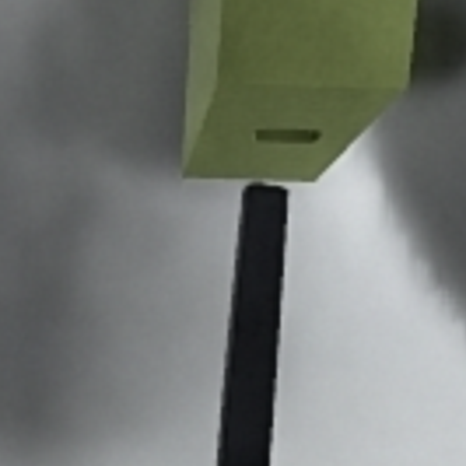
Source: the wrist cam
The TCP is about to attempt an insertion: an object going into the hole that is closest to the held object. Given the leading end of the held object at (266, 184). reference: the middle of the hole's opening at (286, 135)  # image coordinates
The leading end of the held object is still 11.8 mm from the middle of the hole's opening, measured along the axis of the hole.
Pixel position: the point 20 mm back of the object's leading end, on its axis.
(257, 295)
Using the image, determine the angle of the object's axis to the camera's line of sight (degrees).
76°
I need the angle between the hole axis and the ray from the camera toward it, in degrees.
73°
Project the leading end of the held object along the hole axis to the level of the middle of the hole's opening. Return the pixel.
(272, 116)
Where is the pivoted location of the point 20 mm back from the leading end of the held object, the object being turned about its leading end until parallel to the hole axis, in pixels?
(257, 294)
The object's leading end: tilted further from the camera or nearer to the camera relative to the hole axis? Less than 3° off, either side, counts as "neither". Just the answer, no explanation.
neither
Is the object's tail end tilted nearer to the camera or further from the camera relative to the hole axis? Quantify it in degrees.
0°
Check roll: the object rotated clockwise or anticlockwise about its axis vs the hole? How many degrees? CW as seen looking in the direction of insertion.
Hard to tell from this view: somewhere between 29° clockwise and 4° anticlockwise. I'd look again from closer, or from another side.
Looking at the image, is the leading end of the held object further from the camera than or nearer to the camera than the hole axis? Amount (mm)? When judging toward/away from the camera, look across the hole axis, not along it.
nearer, 10.9 mm
